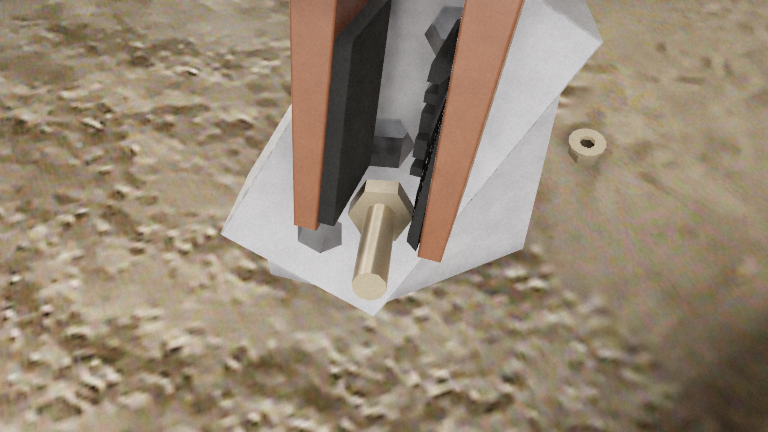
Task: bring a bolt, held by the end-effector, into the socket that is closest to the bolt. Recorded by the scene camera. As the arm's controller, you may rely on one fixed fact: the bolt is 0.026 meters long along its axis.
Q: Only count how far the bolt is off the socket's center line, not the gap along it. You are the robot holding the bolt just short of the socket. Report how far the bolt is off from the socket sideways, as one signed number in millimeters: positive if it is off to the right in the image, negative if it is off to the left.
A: +2 mm

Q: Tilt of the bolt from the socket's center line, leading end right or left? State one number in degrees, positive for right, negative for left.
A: 0

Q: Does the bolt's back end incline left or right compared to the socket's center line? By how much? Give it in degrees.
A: 0°

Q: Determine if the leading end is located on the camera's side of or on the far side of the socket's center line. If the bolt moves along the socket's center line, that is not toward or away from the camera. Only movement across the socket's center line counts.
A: Camera's side

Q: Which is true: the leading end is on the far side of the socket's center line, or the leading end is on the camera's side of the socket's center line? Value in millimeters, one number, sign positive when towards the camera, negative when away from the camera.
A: +4

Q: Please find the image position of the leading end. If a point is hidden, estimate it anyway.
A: (382, 204)

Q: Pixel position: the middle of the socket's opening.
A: (383, 143)

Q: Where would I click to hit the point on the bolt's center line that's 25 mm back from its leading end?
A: (369, 283)

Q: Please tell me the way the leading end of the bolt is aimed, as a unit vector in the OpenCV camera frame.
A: [0.08, -0.54, 0.84]

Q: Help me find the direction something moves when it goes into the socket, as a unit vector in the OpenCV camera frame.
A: [0.09, -0.54, 0.84]

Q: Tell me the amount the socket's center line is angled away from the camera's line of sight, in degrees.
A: 28°

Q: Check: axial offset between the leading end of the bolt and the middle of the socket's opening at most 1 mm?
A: No

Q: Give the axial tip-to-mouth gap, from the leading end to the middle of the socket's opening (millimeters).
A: 32 mm

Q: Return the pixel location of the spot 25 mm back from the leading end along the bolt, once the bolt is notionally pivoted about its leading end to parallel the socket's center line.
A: (368, 282)

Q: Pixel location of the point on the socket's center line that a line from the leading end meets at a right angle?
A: (369, 216)

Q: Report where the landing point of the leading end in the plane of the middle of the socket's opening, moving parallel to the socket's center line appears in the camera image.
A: (394, 131)

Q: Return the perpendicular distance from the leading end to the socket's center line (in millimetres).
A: 4 mm
